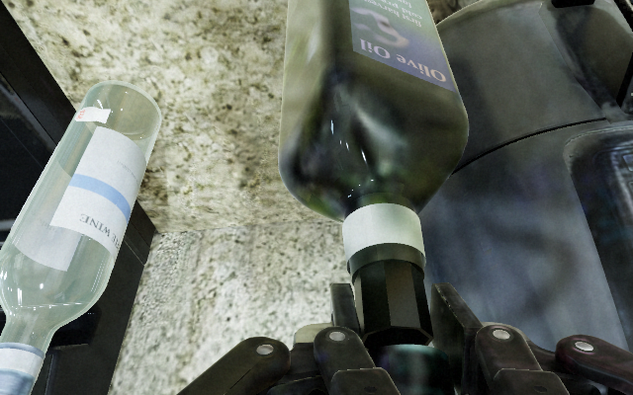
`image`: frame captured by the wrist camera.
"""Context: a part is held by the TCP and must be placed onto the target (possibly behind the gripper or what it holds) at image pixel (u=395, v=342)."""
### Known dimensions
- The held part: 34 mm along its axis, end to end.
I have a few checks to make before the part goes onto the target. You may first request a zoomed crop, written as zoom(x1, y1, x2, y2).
zoom(310, 225, 480, 395)
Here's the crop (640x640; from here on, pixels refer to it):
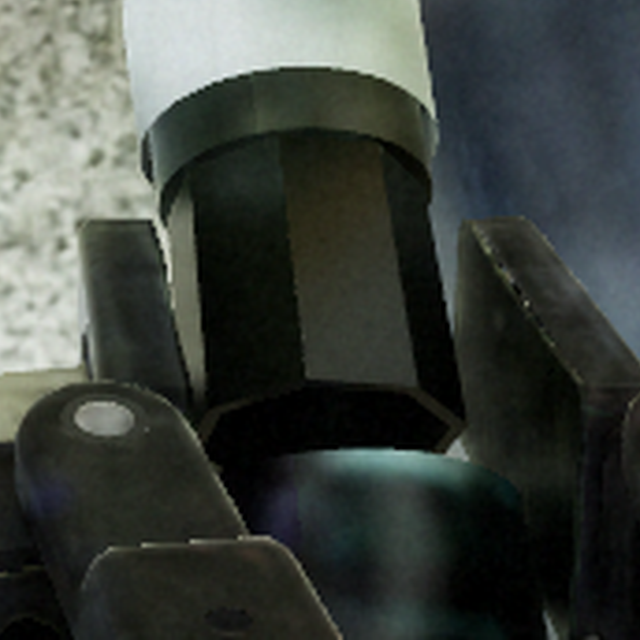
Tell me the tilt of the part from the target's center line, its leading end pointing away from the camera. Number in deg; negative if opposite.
-1
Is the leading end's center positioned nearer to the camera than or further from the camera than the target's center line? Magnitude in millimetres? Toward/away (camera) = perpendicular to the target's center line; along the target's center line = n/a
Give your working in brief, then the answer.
Leading end at x=338, y=518, target at x=322, y=440
Gap along the axis ≈ 9.4 mm
Pushed straight on, it lands at x=324, y=414
Its miss has a component of 26.2 px nearer to the camera
Scale that way ≈ 4.66 px/mm
Offset = 26.2 / 4.66 = 5.6 mm
=> nearer, 5.6 mm
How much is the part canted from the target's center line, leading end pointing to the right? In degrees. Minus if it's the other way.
0
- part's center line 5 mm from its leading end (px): x=345, y=578
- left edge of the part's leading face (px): x=157, y=531
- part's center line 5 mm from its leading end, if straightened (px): x=345, y=578
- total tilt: 1°
